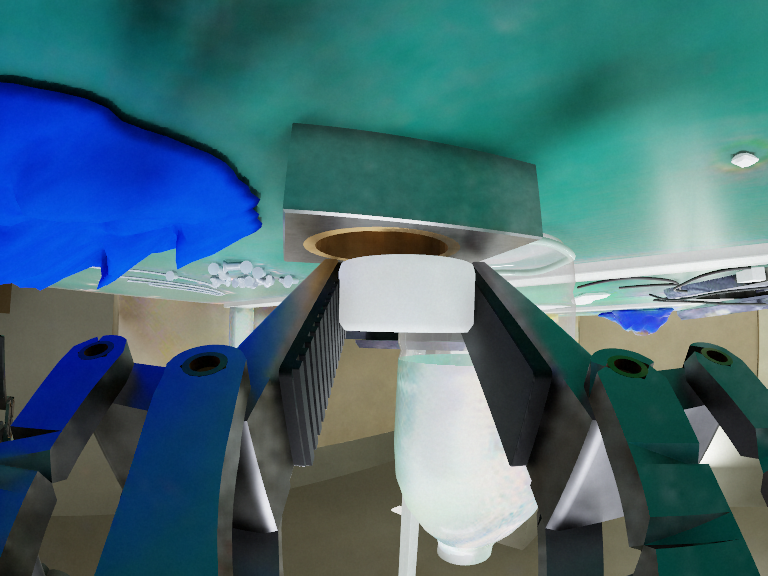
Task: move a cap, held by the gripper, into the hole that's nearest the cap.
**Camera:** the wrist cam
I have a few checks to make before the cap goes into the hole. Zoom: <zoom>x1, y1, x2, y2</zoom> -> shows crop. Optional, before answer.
<zoom>320, 130, 630, 440</zoom>
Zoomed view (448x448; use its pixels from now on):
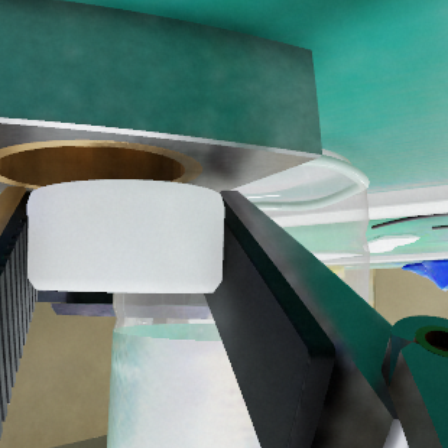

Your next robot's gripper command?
Move the cap 0.7 cm to the left and 0.4 cm away from the viewer. Then push it straight in.

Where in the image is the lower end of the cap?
(125, 198)

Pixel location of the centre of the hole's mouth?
(89, 171)

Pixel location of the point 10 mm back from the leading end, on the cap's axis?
(125, 252)

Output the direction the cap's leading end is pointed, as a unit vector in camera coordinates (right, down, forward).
[0.02, -0.99, 0.11]

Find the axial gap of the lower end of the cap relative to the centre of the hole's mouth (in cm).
0.6 cm

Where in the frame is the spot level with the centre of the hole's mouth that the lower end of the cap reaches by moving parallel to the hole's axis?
(126, 168)
